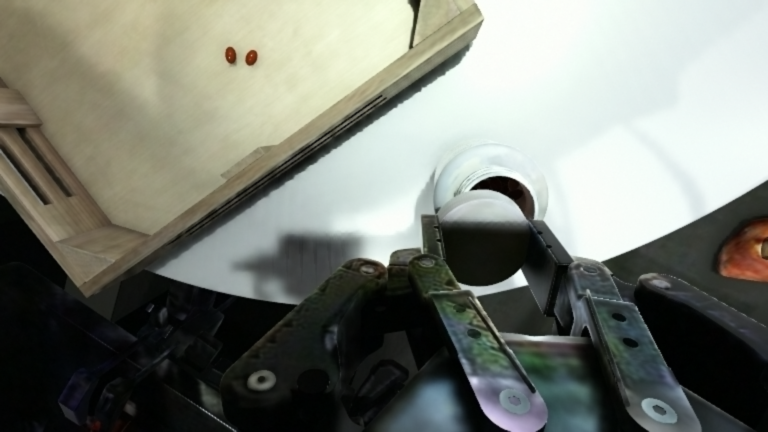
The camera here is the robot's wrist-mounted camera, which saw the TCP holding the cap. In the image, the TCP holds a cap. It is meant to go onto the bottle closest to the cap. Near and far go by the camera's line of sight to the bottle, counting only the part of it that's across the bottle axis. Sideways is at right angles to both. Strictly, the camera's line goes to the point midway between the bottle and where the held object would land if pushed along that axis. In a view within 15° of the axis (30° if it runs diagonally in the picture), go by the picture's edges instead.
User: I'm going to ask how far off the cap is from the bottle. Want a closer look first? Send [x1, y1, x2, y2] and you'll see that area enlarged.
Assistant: [350, 70, 570, 290]
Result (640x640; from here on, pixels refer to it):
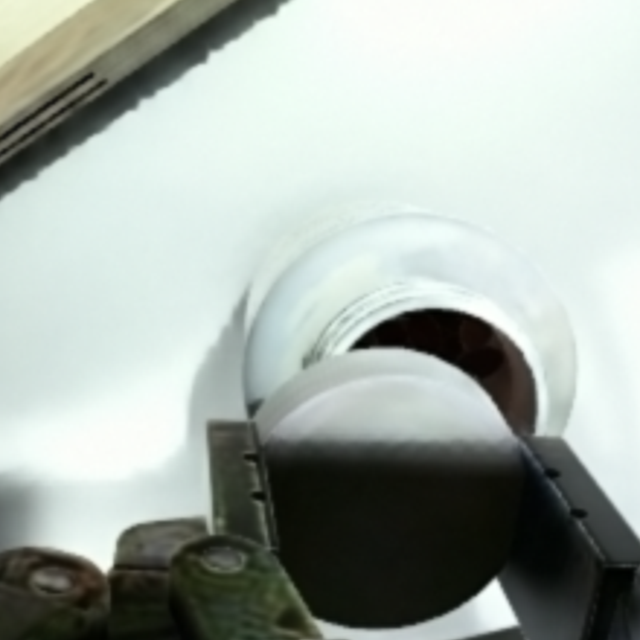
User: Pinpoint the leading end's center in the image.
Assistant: x=371, y=476
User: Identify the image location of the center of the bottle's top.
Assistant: x=430, y=411
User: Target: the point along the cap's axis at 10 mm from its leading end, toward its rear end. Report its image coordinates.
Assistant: x=384, y=507
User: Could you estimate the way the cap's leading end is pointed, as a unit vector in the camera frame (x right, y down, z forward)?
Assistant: [0.04, -0.40, 0.92]
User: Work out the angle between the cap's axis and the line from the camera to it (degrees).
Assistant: 28
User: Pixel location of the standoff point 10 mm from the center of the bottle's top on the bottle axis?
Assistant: x=440, y=426
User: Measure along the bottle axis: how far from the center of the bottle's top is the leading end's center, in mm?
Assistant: 7.1 mm
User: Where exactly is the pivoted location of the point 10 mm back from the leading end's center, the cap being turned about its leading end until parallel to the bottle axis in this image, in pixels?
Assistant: x=378, y=495
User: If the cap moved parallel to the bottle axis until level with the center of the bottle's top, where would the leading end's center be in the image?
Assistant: x=366, y=463
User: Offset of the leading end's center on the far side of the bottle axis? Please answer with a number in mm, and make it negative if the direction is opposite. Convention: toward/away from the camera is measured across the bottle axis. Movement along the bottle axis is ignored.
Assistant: 2.9
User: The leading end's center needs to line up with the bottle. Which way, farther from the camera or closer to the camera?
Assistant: closer
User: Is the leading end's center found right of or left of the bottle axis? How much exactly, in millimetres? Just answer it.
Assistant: 11.9 mm left
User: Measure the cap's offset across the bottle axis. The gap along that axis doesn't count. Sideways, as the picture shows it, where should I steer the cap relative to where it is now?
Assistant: Further right
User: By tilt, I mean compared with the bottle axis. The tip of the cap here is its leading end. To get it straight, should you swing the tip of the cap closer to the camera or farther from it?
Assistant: farther
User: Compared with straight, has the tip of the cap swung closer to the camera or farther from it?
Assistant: closer
